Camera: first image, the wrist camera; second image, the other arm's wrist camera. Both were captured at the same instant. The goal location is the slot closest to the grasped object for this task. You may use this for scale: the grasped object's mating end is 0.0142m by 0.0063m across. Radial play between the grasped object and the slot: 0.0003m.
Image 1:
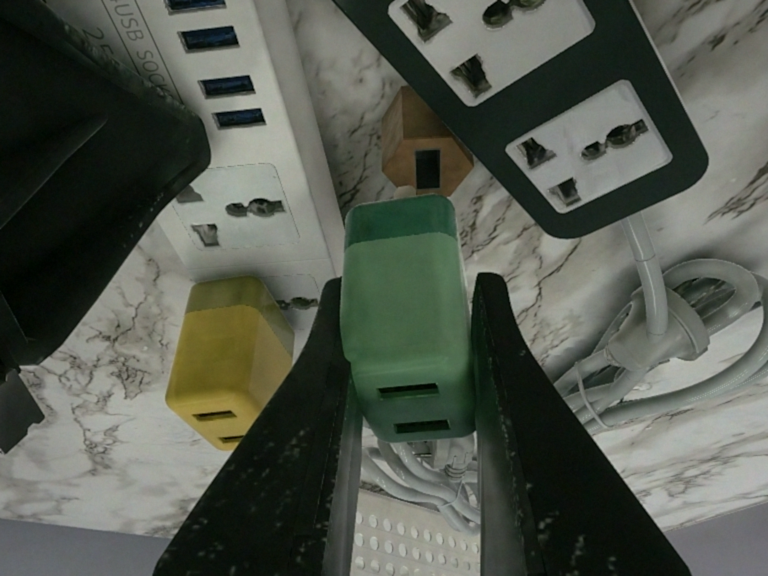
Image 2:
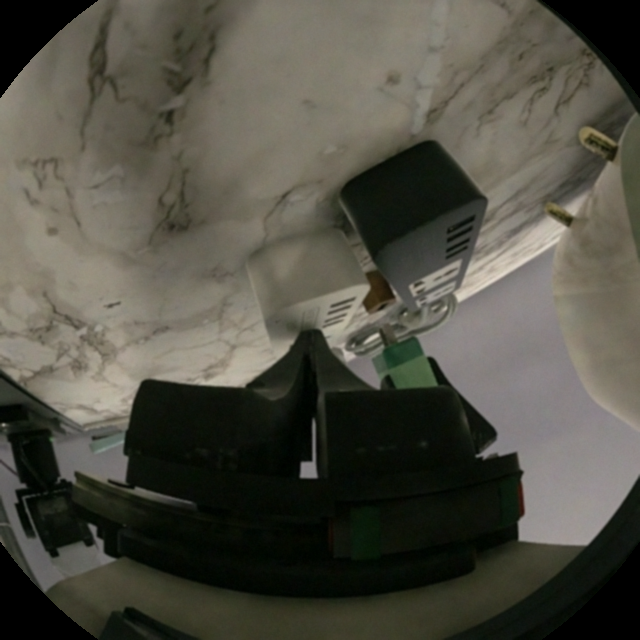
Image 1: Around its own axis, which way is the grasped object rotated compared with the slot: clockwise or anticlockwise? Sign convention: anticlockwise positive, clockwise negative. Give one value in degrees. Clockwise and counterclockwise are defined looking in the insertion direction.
8

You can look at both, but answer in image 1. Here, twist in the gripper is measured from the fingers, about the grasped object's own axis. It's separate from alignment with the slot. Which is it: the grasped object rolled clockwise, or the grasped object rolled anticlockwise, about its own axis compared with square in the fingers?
Anticlockwise
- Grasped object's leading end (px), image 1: [409, 203]
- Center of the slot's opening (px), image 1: [427, 170]
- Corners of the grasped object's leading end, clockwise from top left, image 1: [394, 187], [414, 184], [422, 219], [404, 222]
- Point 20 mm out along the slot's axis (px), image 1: [431, 220]
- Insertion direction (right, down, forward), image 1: [0.00, -0.80, 0.60]
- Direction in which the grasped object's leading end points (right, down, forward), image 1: [0.00, -0.81, 0.59]
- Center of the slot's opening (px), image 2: [382, 306]
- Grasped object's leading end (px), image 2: [383, 325]
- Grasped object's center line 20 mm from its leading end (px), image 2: [394, 351]
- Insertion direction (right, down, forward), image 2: [-0.36, -0.90, 0.26]
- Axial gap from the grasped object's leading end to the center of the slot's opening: 13.0 mm
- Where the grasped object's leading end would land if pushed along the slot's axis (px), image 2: [375, 309]
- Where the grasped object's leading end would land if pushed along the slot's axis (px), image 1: [407, 171]
